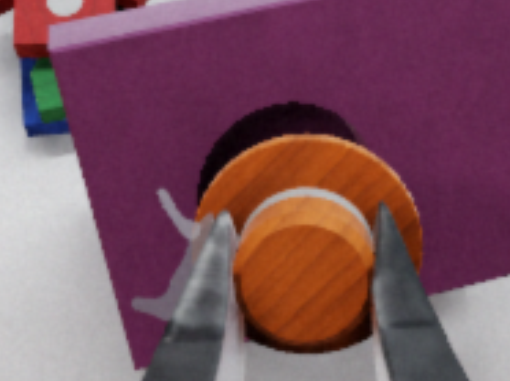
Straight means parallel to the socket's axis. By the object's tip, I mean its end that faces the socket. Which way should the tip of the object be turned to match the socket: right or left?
Left
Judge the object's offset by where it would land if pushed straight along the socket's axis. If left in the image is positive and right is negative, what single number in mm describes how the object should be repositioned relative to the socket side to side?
-6.4 mm
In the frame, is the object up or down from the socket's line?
It's up from the line in the frame.
